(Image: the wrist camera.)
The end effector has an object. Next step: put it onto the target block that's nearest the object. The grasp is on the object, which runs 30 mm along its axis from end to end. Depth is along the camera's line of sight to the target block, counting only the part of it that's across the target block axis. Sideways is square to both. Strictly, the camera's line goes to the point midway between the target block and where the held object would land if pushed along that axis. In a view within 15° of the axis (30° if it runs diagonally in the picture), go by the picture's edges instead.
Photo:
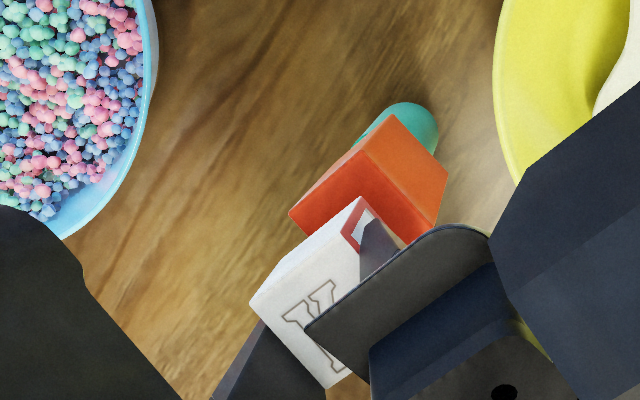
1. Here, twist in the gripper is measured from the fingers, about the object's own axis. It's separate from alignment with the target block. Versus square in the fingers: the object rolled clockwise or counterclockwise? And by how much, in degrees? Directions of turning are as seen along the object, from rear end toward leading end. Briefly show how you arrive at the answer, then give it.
Across its leading end, its midline runs from (320, 227) to (388, 305)
Square in the fingers, that would run from (319, 228) to (389, 305)
So it's rolled about 1° clockwise
So: 1° clockwise

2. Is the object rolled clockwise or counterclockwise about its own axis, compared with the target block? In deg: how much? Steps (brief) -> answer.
Across its leading end, its midline runs from (320, 227) to (388, 305)
Matched to the target block, that would run from (319, 228) to (389, 304)
So it's rolled about 1° clockwise
So: 1° clockwise

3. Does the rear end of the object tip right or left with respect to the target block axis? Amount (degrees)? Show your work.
Leading end at (354, 266)
20 mm back along its center line: (340, 297)
If it were straight, that would be at (338, 296)
The difference has a component of 2.0 px right
At about 4.1 px/mm, that's 2.0 / 4.1 = 0.5 mm
Its rear end leans asin(0.5 / 20) = 1° that way, so its leading end points left
So: 1° right

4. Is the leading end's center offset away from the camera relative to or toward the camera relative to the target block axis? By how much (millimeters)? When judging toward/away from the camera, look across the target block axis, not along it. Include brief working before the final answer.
Leading end at (354, 266), target block at (358, 221)
Gap along the axis ≈ 5.3 mm
Pushed straight on, it lands at (358, 259)
Its miss has a component of 32.5 px away from the camera
Scale that way ≈ 3.34 px/mm
Offset = 32.5 / 3.34 = 9.7 mm
So: 9.7 mm away

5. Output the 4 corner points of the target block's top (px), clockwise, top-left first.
(285, 214), (360, 147), (434, 229), (355, 291)

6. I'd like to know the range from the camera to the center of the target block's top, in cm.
19.2 cm

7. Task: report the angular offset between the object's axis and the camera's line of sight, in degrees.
24

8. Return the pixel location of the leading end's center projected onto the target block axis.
(354, 227)

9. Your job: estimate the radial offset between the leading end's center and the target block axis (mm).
11.1
